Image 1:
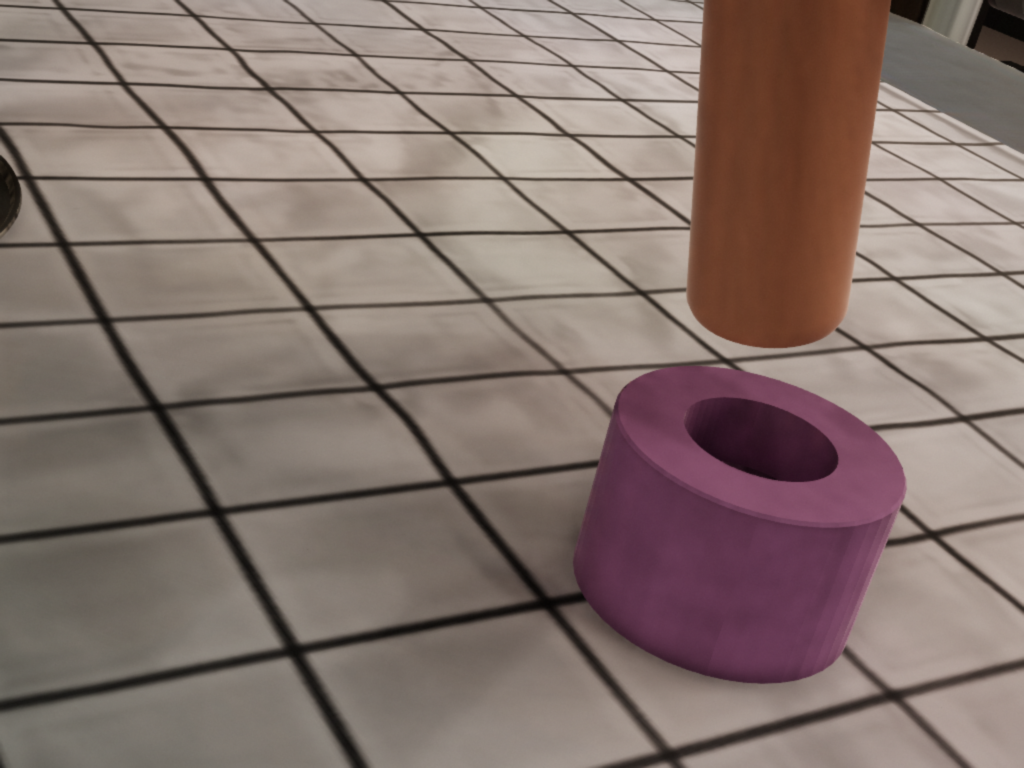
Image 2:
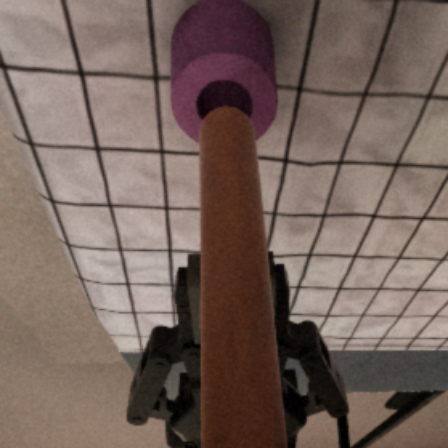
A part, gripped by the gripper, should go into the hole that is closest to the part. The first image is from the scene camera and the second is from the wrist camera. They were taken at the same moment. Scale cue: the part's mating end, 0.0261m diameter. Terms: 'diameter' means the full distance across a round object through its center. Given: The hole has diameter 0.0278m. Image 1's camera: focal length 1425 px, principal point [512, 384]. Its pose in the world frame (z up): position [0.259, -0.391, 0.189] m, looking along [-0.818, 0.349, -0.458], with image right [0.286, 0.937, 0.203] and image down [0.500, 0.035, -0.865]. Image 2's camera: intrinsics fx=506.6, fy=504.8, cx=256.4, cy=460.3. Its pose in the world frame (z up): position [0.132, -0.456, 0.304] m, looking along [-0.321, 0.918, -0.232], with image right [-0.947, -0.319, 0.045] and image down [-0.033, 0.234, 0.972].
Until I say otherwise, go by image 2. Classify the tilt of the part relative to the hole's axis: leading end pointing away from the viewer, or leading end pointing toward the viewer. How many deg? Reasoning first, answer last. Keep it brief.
Leading end at [227, 135]
50 mm back along its center line: [230, 203]
If it were straight, that would be at [230, 227]
The difference has a component of 21.2 px toward the viewer
At about 1.64 px/mm, that's 21.2 / 1.64 = 12.9 mm
Its tail end leans asin(12.9 / 50) = 15° that way, so its leading end points away from the viewer
=> 15 degrees away
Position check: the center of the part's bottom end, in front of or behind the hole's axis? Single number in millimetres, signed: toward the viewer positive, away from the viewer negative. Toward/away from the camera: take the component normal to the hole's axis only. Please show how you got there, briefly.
Image 2: leading end at [227, 135], hole at [224, 106]
Image 1: leading end at [765, 308], hole at [760, 437]
Let g be the gap along the axis, d the offset away from image 2's camera, and s the offset to the right in image 2
s ≈ 0.7 mm
In image 2 it looks 10.7 mm out along the axis: 0.66 g + 0.75 d = 10.7
In image 1 it looks 20.3 mm out along the axis: 0.89 g + 0.35 d + 0.28 s = 20.3
Solving: g = 26.0 mm, d = -8.6 mm
=> +8.6
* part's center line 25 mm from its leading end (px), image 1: [780, 170]
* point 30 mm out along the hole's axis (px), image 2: [226, 157]
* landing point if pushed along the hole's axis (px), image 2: [225, 90]
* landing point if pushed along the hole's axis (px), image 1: [722, 442]
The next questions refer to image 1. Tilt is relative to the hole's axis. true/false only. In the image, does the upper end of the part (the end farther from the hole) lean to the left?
true
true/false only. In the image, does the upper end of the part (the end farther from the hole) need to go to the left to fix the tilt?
false
